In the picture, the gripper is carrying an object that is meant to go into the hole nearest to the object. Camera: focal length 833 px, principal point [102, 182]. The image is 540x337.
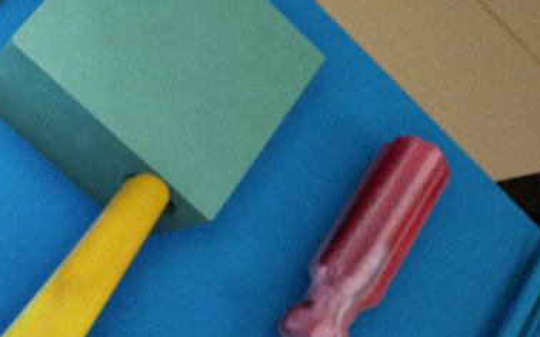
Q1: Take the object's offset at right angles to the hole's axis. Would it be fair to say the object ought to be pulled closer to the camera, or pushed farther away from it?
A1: pushed

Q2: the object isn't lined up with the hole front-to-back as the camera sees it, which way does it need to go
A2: back, away from the camera

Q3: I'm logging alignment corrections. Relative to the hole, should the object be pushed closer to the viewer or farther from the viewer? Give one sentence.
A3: It should be pushed farther from the viewer.
